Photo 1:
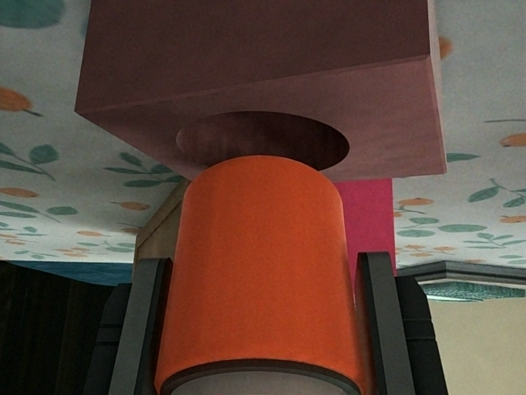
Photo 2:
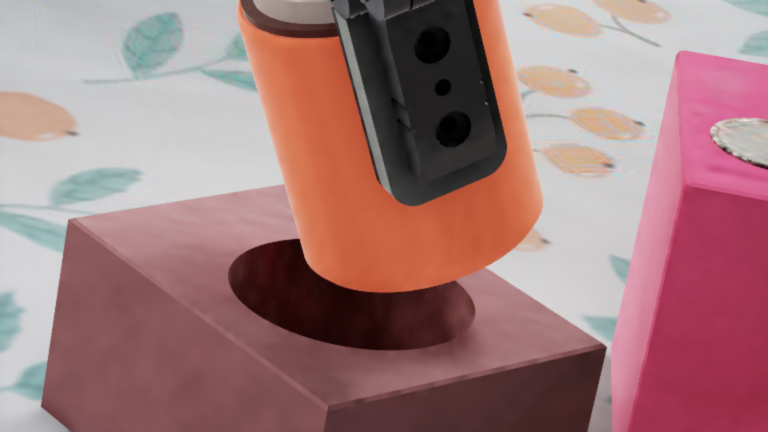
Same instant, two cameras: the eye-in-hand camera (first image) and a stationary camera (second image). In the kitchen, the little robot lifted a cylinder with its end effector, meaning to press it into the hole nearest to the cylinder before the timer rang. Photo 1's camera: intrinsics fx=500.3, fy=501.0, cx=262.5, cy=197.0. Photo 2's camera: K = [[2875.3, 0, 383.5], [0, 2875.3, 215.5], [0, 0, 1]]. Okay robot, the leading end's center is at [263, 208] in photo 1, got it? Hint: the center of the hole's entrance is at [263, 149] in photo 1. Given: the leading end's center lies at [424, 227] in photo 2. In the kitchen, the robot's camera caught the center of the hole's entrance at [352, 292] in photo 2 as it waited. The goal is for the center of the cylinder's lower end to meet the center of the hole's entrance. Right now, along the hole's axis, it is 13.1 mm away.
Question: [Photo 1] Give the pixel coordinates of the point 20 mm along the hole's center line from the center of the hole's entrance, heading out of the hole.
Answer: [260, 223]

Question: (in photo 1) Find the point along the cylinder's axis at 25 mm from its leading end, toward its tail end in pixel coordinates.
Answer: [261, 289]

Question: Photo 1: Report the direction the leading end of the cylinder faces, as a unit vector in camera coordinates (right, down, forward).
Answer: [0.02, -0.78, 0.63]

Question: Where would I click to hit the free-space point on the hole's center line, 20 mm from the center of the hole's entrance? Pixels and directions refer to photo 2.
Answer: [371, 192]

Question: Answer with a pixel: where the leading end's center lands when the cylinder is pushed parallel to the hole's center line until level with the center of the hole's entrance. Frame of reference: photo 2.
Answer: [411, 292]

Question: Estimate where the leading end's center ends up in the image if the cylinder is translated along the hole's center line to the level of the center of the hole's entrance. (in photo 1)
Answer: [265, 164]

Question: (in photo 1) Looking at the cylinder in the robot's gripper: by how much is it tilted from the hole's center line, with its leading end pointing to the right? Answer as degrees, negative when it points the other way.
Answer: -1

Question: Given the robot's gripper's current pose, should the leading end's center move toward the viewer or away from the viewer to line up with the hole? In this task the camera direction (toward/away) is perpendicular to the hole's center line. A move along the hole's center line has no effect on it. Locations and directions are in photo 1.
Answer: Toward

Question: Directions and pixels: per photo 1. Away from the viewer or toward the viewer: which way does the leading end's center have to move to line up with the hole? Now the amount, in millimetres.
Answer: 11.7 mm toward

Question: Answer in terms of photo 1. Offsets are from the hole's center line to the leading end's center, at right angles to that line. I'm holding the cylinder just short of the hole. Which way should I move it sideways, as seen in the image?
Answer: Left.

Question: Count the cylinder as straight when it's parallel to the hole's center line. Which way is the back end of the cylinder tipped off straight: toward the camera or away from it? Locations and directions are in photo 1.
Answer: The back end is tipped toward the camera.

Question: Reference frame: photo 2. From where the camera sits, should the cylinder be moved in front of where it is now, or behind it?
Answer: in front

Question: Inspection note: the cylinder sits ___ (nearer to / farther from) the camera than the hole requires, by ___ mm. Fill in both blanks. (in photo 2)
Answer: Farther from, 5.0 mm

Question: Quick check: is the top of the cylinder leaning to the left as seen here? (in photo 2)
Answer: Yes.
